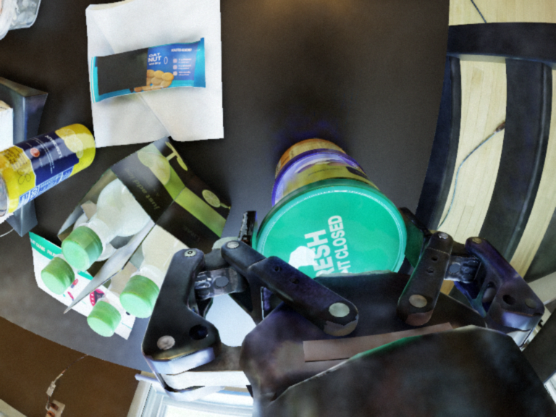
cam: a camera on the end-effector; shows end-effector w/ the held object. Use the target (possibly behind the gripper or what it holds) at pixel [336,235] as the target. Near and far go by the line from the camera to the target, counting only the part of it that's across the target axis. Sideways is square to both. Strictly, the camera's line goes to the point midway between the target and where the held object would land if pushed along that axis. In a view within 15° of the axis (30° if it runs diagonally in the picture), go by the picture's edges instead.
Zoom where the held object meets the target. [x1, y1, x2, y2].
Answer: [170, 70, 430, 330]
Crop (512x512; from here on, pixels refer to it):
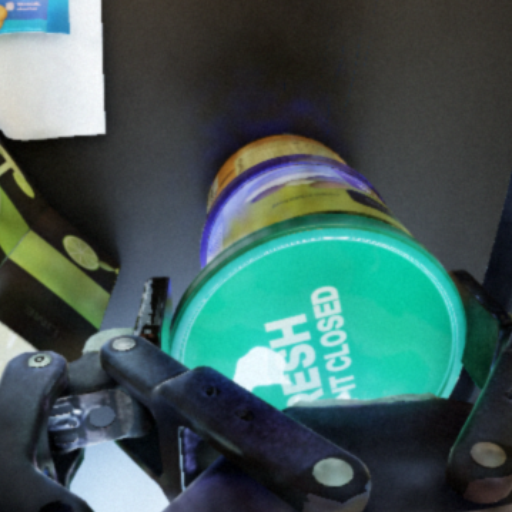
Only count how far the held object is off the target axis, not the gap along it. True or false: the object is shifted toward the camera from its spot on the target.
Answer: True
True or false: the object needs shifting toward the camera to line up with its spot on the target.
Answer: False
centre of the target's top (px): (326, 325)
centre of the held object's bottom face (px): (319, 357)
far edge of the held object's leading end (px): (349, 456)
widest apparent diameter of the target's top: 240 px
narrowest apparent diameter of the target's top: 203 px
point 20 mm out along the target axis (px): (337, 359)
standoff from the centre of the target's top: 27.1 mm
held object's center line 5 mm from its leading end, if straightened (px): (321, 367)
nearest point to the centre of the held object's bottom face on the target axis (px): (342, 372)
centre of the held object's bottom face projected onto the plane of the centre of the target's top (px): (306, 311)
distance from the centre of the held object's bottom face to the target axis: 9.5 mm
